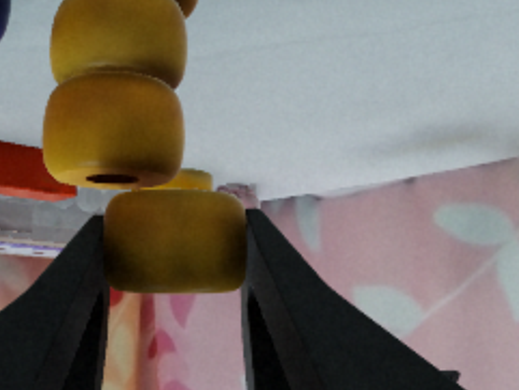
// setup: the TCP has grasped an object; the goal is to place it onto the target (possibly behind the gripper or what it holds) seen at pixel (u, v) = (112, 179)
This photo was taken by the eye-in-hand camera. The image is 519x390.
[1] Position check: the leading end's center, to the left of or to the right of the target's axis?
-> Right

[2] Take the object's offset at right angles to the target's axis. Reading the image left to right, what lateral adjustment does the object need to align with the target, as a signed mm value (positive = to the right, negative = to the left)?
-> -12.4 mm

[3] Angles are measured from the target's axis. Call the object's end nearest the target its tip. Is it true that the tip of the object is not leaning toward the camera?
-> No

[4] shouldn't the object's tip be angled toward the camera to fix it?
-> no

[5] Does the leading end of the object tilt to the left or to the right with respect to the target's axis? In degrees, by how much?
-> 0 degrees
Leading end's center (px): (175, 196)
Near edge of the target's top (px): (108, 166)
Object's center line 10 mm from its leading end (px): (175, 247)
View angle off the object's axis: 83 degrees
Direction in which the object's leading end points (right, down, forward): [0.01, -0.97, 0.25]
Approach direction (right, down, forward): [0.00, -0.96, 0.30]
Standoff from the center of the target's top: 3.2 mm
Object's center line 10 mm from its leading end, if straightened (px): (176, 247)
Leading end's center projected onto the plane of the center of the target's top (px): (175, 179)
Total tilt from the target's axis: 3 degrees
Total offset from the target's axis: 12.4 mm
